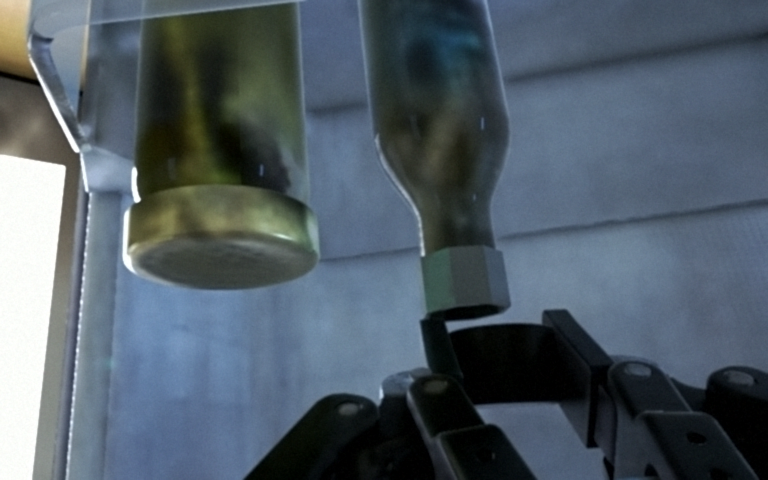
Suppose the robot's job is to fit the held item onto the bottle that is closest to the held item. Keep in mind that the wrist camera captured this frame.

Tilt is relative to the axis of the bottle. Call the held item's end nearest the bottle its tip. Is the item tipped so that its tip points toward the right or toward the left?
Its tip points toward the right.
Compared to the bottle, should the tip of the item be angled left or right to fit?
Left.
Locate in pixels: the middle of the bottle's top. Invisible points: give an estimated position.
[466, 313]
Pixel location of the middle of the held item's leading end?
[498, 332]
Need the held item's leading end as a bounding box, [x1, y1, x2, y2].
[443, 322, 554, 341]
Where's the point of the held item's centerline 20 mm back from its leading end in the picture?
[505, 406]
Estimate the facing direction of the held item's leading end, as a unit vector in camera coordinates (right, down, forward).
[-0.04, -0.95, 0.32]
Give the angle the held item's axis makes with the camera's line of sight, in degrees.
81 degrees
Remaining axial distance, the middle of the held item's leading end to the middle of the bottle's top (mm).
6.5 mm
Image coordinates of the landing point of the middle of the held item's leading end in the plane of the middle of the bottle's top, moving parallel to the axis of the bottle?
[494, 309]
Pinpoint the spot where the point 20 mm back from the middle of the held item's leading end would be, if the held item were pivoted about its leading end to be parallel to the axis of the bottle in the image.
[510, 406]
